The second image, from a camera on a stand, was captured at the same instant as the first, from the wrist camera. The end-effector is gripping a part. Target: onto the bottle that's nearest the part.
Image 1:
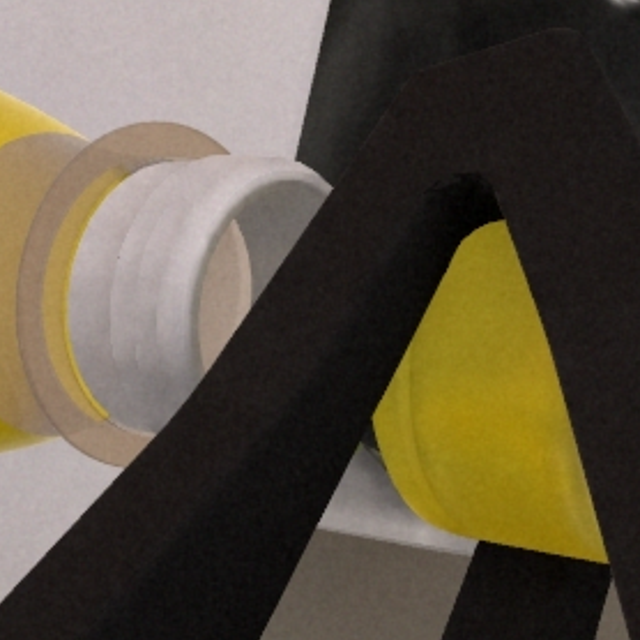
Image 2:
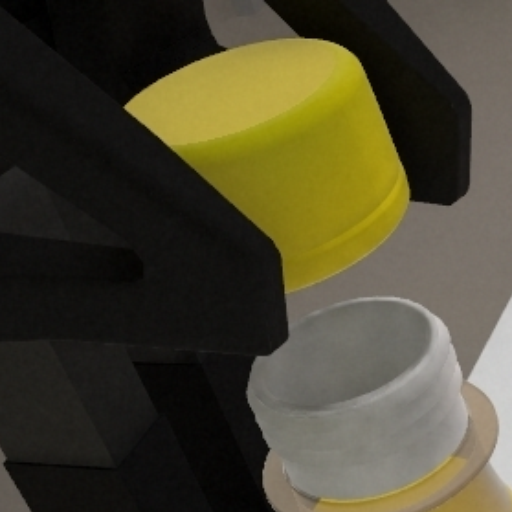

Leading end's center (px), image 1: (484, 341)
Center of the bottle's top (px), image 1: (286, 312)
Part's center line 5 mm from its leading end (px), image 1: (536, 349)
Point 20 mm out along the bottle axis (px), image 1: (475, 336)
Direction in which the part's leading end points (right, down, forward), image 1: [-0.80, -0.11, 0.59]
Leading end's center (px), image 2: (284, 232)
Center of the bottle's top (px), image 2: (343, 352)
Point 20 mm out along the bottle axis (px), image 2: (291, 215)
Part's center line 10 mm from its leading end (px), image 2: (254, 155)
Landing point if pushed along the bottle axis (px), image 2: (336, 364)
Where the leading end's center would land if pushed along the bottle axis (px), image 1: (303, 318)
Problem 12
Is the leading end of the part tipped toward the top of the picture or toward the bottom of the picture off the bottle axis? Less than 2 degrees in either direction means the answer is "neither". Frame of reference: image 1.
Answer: neither
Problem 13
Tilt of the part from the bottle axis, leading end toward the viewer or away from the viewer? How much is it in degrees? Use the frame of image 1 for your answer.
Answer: 1 degree away
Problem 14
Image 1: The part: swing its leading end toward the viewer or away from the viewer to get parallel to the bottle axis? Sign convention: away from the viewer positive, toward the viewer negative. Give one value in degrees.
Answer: -1
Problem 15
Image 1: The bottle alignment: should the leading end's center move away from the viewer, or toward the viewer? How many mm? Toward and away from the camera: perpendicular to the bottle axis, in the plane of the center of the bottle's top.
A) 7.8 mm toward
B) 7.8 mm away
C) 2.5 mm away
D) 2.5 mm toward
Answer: D
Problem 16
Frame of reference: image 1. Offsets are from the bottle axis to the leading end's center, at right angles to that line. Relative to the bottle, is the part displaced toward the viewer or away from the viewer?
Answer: Away from the viewer
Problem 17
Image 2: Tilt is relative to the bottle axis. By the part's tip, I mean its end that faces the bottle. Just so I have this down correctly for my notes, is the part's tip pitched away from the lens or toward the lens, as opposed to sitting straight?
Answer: Toward
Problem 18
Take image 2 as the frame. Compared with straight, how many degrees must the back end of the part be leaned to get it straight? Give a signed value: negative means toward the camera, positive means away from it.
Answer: -2°
